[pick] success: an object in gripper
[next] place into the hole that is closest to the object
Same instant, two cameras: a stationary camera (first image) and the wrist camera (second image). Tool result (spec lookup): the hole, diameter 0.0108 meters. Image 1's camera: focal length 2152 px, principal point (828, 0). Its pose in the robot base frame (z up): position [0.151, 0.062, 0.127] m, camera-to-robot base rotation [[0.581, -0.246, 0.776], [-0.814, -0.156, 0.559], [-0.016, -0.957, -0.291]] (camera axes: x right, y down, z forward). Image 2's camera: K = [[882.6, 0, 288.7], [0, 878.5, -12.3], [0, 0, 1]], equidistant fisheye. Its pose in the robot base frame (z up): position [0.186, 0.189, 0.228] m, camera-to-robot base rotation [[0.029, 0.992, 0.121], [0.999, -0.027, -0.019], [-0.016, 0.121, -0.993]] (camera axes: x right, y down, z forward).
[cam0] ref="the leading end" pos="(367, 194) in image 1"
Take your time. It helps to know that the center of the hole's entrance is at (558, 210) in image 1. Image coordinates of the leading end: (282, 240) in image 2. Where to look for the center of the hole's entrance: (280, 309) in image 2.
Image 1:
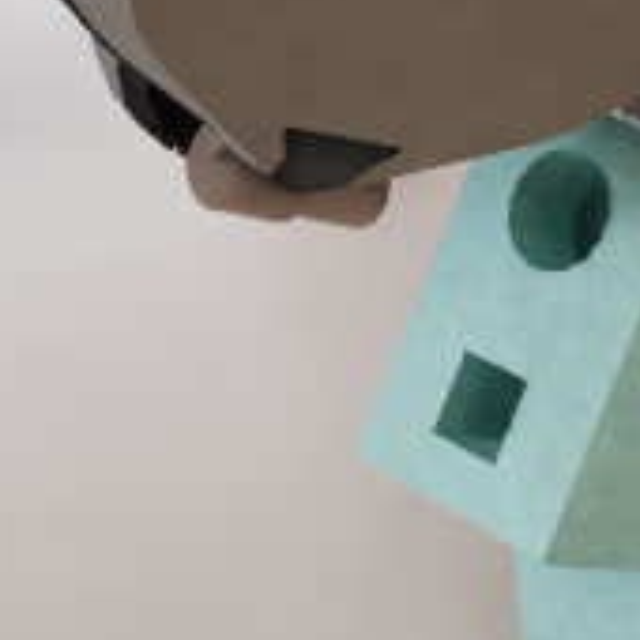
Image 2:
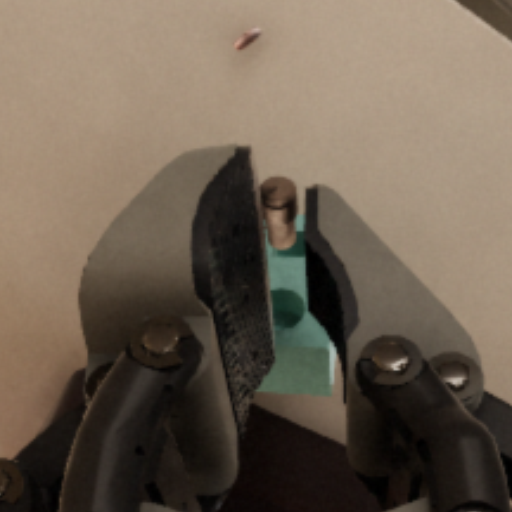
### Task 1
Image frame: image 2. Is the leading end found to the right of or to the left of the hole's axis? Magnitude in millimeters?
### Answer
2.1 mm right
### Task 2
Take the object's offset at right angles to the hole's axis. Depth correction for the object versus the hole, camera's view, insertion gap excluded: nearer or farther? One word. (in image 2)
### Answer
nearer
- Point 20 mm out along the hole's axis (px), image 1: (407, 166)
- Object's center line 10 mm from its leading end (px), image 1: (275, 173)
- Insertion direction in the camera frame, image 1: [0.49, 0.25, 0.83]
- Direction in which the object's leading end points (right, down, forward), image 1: [0.51, 0.23, 0.83]
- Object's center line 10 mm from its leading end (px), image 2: (279, 208)
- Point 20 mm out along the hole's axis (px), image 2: (273, 256)
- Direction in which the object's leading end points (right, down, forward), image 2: [0.05, 0.82, 0.57]
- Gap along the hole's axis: 21.3 mm
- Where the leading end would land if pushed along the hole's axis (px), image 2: (288, 297)
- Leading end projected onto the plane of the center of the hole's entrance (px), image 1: (532, 238)
